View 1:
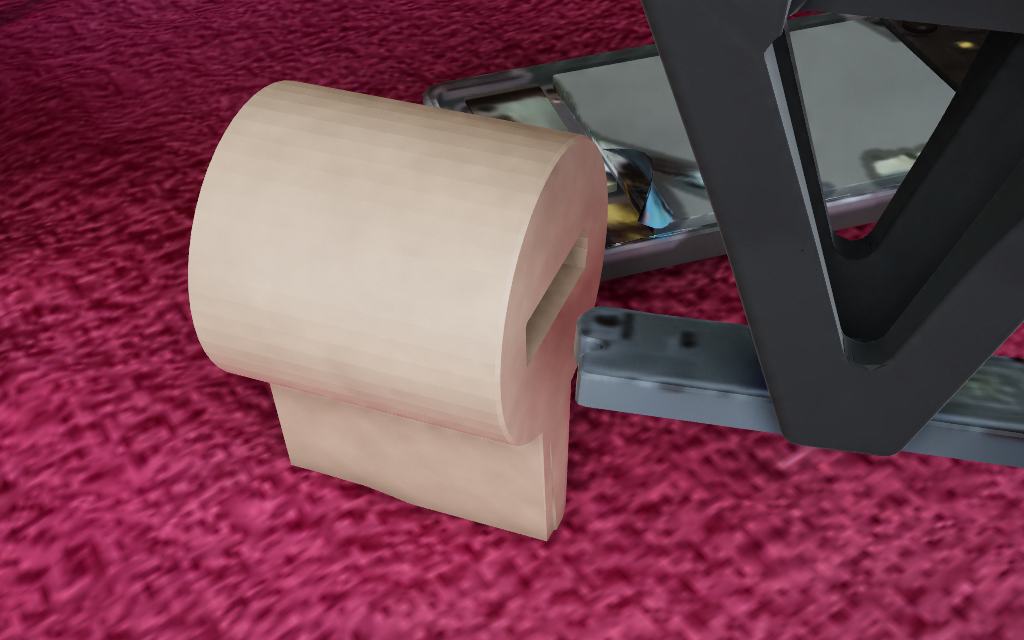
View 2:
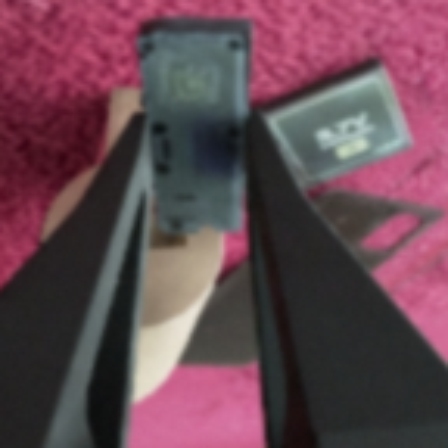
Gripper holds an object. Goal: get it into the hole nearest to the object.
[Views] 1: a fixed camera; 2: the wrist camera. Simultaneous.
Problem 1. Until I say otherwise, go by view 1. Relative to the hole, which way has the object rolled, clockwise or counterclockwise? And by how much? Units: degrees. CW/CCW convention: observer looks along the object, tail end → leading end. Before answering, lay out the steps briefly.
Across its leading end, its midline runs from x=570, y=365 to x=573, y=335
Matched to the hole, that would run from x=570, y=363 to x=573, y=337
So it's rolled about 14° clockwise
=> clockwise, 14°
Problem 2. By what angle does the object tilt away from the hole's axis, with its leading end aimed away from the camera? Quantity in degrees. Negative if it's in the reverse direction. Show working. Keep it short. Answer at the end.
If it were straight, the object would be seen about 75° from end-on
It's seen about 88° from end-on
Its tail end leans 88 - 75 = 13° farther from the camera, so its leading end points closer to the camera
=> -13
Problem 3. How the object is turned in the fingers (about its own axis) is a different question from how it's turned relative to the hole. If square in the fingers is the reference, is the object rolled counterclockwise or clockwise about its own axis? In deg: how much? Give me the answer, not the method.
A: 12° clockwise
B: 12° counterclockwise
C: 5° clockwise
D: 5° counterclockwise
C
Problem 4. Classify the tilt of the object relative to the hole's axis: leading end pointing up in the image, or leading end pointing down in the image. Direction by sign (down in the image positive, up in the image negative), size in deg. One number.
+6
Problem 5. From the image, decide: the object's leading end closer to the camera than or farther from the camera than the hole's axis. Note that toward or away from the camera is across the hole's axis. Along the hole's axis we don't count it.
closer
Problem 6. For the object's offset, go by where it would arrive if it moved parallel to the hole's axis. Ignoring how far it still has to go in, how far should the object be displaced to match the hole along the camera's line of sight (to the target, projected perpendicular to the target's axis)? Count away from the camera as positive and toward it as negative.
+13.0 mm
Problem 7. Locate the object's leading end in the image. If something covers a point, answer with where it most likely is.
x=572, y=350
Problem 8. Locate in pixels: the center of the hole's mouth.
x=558, y=292
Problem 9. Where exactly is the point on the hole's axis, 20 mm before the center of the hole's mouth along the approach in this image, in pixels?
x=693, y=322
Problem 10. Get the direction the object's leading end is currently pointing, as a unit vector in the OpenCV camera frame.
[-0.99, -0.13, 0.08]
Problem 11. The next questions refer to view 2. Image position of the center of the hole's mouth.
x=135, y=235
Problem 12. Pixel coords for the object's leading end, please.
x=200, y=227
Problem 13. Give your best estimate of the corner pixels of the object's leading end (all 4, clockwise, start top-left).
x=165, y=217, x=238, y=220, x=237, y=236, x=162, y=234
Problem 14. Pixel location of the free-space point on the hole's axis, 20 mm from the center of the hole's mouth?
x=149, y=189
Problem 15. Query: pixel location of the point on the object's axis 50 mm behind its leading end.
x=194, y=84
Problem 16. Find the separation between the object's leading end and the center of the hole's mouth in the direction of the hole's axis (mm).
7.4 mm
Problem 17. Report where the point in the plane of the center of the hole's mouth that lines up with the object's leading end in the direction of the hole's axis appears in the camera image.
x=194, y=243
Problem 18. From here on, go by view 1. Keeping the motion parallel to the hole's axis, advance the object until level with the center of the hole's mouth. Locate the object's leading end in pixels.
x=520, y=338
